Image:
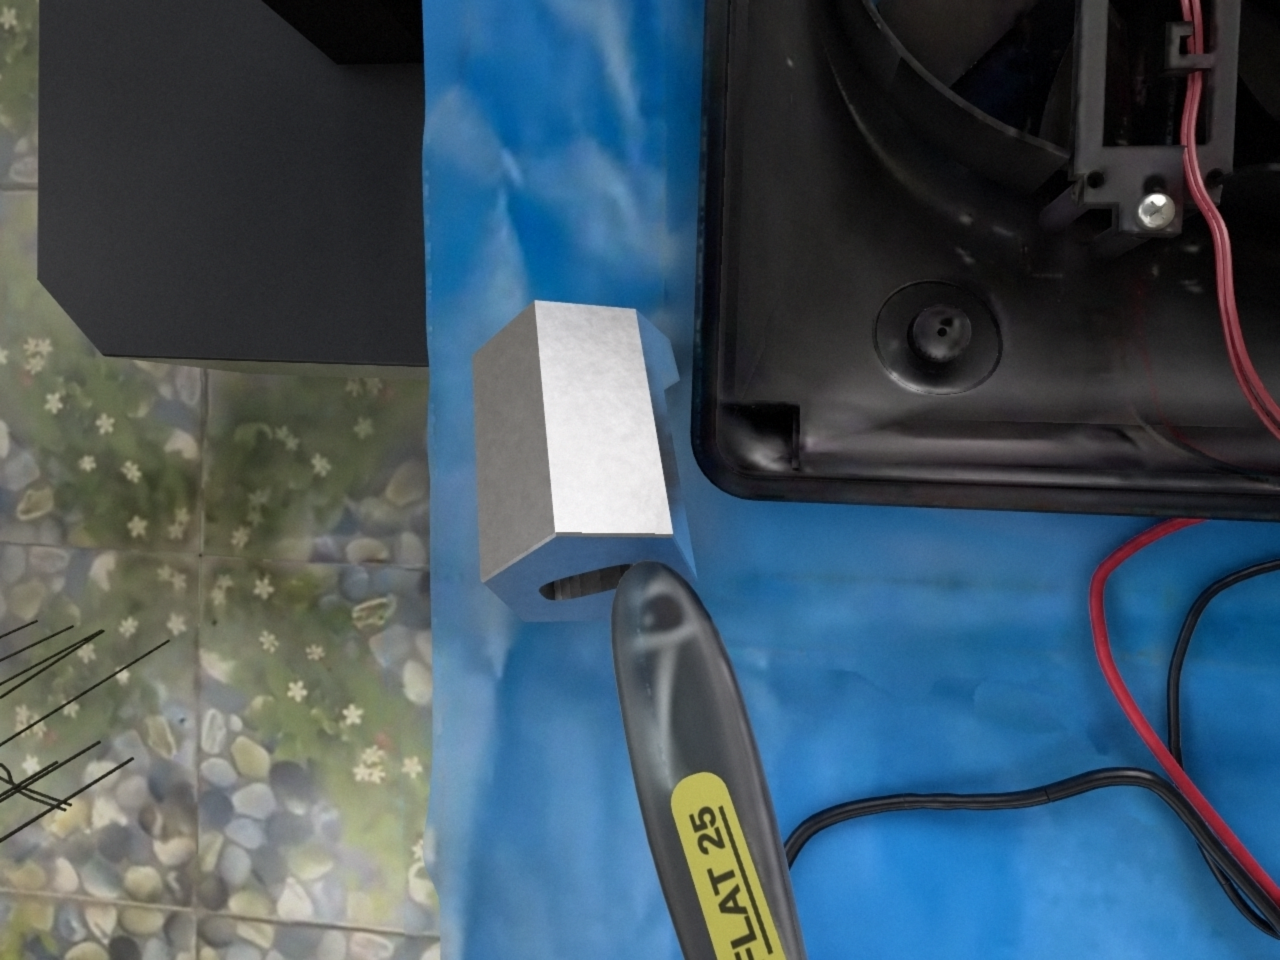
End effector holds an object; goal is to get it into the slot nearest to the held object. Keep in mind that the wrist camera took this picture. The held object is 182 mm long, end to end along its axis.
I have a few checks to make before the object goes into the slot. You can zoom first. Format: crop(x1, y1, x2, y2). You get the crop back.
crop(420, 310, 1070, 960)
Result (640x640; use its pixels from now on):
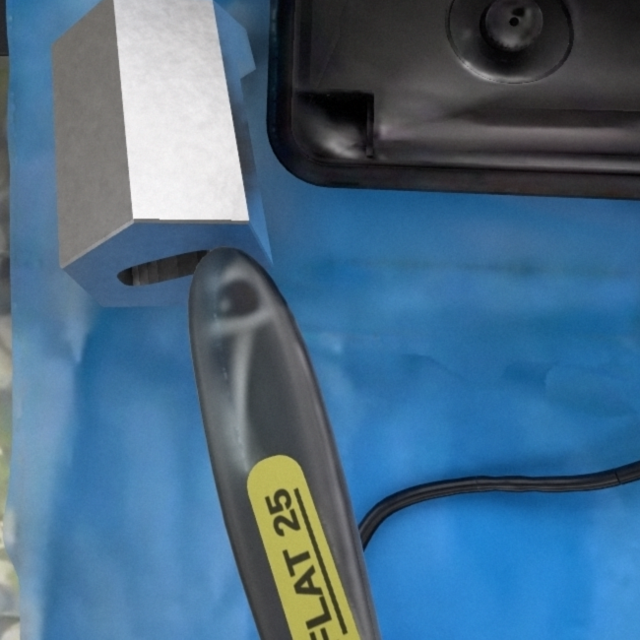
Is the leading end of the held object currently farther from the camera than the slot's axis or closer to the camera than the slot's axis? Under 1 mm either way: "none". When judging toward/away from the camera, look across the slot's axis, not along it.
Closer
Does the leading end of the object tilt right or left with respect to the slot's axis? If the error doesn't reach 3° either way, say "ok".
Left
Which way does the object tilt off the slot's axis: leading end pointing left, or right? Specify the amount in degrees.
6.0° left
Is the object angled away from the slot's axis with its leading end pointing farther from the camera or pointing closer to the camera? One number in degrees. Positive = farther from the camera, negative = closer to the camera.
0.5
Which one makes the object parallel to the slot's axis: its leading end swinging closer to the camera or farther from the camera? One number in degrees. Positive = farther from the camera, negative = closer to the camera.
-0.5
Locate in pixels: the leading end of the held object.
[218, 249]
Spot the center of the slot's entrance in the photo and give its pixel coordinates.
[170, 268]
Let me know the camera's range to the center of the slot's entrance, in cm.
17.6 cm
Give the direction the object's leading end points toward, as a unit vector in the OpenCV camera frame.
[-0.23, -0.82, 0.52]
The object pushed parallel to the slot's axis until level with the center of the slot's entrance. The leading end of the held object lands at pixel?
[216, 232]
